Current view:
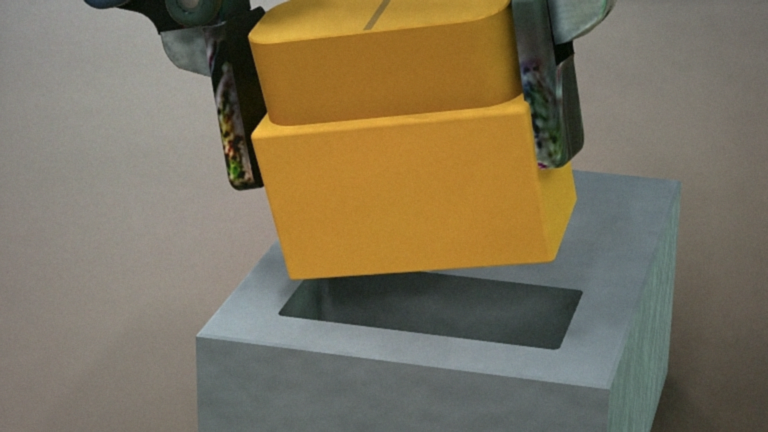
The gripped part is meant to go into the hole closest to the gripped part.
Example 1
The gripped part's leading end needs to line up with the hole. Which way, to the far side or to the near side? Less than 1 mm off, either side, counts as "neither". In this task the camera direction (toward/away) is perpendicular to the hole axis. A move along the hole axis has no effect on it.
neither
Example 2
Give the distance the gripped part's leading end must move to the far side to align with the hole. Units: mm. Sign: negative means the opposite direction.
-0.5
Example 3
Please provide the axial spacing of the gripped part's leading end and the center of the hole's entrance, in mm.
15.8 mm
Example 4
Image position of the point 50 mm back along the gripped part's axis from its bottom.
[388, 36]
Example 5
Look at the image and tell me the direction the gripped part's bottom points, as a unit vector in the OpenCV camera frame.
[0.21, 0.89, 0.42]
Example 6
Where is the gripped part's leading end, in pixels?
[434, 238]
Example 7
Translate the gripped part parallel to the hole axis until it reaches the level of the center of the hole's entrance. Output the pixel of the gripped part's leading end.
[432, 301]
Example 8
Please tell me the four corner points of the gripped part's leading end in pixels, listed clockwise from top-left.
[326, 216], [578, 197], [554, 262], [288, 280]
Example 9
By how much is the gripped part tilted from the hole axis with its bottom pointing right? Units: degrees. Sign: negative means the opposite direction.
13
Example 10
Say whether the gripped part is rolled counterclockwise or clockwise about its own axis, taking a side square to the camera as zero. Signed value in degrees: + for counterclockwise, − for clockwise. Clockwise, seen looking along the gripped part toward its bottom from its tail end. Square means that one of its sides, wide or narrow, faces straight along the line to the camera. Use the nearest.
-19
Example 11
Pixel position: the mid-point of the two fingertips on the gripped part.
[414, 193]
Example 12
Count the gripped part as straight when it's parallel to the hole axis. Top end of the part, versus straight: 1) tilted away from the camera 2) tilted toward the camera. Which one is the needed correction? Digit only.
1
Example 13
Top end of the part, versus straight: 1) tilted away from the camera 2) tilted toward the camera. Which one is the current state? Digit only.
2
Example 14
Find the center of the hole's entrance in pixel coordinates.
[432, 302]
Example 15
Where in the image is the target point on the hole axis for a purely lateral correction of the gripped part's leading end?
[434, 239]
